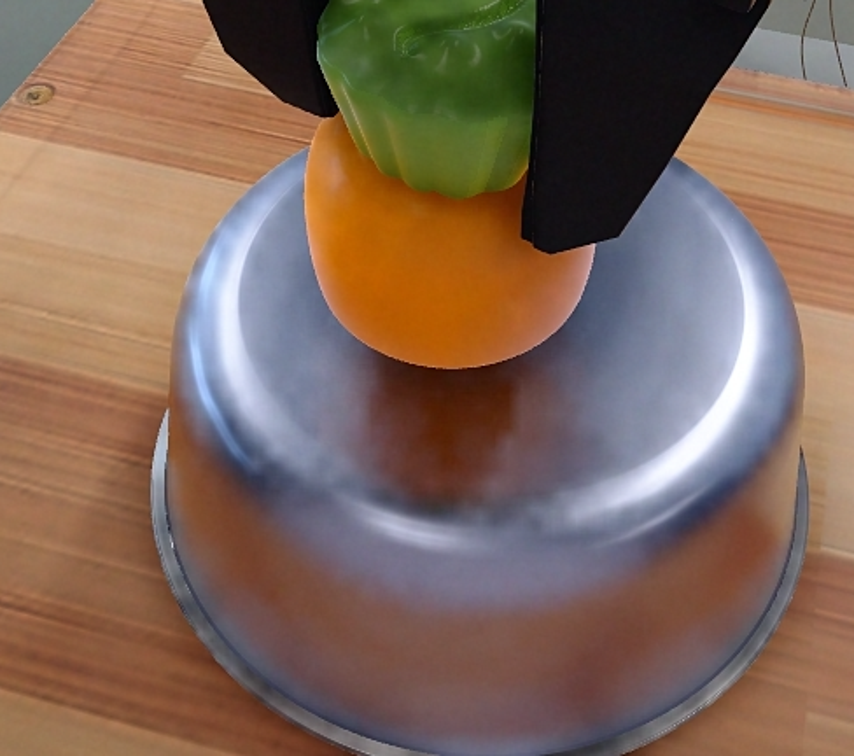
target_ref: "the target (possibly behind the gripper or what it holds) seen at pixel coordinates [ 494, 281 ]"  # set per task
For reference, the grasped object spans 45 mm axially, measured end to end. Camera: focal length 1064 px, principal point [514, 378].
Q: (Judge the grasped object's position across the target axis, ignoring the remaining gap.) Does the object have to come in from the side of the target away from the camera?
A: No
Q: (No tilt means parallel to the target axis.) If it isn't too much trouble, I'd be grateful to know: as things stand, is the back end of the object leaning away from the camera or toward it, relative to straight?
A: Toward
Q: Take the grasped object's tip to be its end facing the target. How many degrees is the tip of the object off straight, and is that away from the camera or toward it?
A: 4.9°, away from the camera
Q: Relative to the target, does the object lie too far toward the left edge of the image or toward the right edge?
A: It lies too far toward the left edge.
